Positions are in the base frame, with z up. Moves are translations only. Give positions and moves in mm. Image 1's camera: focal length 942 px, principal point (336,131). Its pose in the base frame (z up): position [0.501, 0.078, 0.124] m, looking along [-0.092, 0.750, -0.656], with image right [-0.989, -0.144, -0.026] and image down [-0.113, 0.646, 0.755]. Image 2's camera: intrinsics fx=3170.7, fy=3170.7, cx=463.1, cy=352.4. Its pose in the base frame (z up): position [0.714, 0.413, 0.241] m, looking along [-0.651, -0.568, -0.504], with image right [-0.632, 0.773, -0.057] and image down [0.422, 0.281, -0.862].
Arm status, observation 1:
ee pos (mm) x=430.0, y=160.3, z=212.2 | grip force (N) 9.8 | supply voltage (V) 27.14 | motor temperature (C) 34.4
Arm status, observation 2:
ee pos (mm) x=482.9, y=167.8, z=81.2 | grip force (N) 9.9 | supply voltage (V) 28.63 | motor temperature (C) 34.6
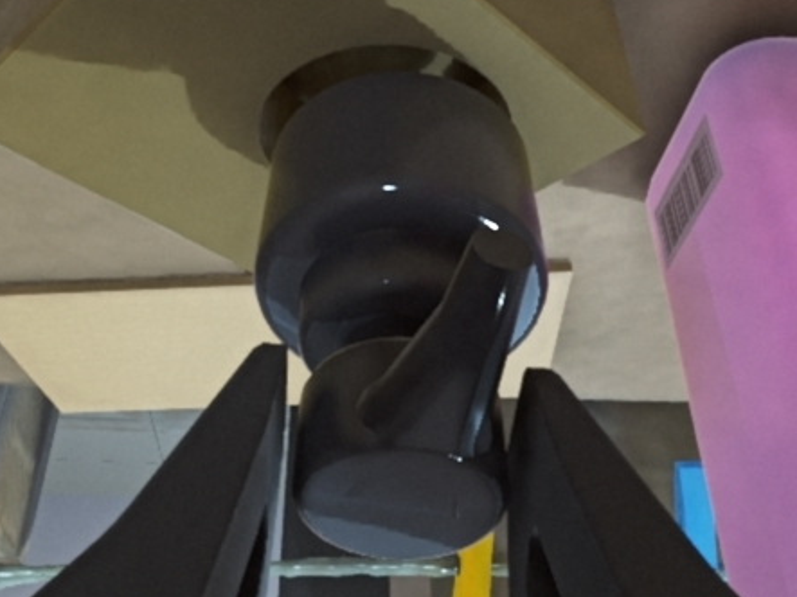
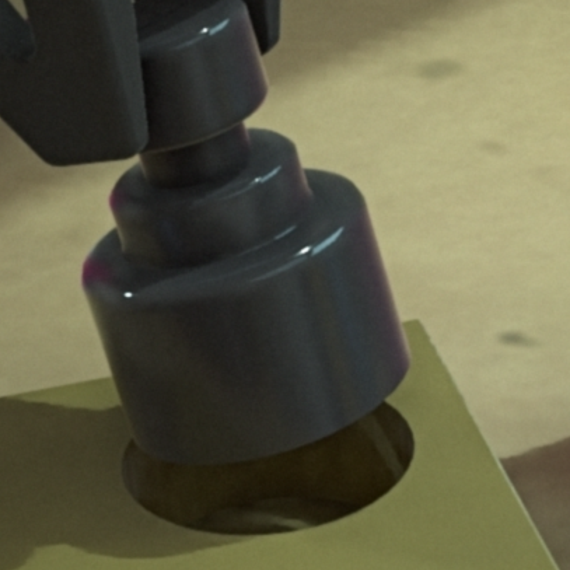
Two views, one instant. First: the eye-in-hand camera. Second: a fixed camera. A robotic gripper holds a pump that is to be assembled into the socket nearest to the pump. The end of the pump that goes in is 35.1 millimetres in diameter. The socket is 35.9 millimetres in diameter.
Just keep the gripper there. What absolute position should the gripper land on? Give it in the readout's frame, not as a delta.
x=482.9, y=167.8, z=81.2

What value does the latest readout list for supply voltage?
28.63 V
